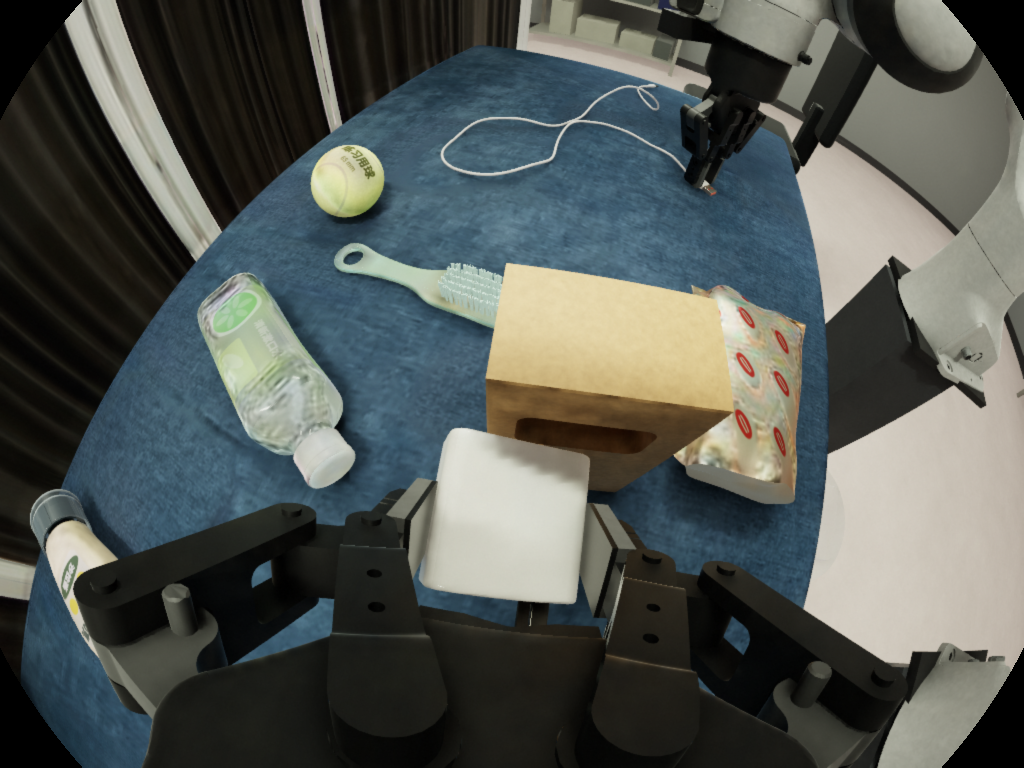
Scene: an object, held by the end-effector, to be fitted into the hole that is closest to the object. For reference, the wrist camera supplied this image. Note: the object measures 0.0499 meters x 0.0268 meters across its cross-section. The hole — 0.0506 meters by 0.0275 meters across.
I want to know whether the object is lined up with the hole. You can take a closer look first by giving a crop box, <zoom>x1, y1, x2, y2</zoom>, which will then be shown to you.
<zoom>330, 220, 830, 720</zoom>
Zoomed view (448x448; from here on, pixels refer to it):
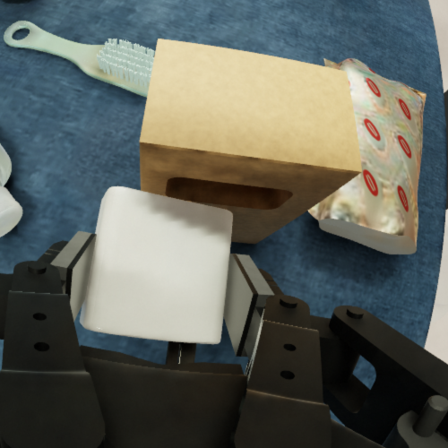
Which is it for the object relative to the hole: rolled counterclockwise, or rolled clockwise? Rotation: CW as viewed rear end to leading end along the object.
Clockwise
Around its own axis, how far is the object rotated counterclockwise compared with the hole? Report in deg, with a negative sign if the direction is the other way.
-15
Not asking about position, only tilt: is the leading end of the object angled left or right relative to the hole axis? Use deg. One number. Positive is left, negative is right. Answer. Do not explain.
-1
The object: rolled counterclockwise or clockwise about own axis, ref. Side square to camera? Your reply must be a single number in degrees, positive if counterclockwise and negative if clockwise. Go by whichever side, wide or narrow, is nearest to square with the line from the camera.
-16
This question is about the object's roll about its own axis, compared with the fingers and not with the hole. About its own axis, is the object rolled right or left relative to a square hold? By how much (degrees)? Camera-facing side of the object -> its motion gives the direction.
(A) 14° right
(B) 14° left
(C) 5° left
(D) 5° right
A
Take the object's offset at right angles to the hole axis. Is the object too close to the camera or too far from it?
Too close
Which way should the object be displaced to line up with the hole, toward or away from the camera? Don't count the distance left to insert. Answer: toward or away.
away
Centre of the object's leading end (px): (166, 206)
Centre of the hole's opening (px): (227, 195)
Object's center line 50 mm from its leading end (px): (148, 333)
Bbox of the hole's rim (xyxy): [164, 175, 297, 210]
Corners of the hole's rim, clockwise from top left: (168, 175), (297, 191), (274, 210), (164, 197)
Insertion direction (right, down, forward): [0.12, -0.89, 0.43]
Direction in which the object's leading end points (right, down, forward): [0.13, -0.89, 0.43]
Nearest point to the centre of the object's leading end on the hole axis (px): (226, 214)
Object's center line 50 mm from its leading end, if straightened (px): (149, 334)
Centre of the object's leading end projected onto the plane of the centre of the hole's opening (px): (169, 187)
